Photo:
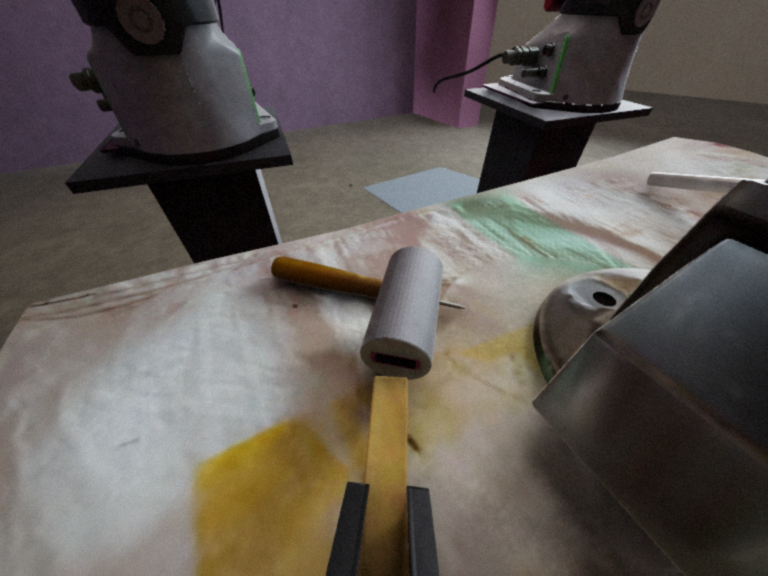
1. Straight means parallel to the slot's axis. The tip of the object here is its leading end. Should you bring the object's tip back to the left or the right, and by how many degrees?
The right, 9°
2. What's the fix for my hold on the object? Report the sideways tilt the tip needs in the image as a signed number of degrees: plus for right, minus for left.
9°
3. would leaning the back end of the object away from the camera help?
no
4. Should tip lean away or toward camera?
away
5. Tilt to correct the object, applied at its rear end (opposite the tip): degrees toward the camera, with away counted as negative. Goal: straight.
8°
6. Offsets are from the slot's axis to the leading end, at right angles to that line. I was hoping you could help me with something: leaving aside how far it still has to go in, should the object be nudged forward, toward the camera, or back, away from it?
back
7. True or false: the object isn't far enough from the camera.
True
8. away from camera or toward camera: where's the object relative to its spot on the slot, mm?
toward camera, 1.9 mm
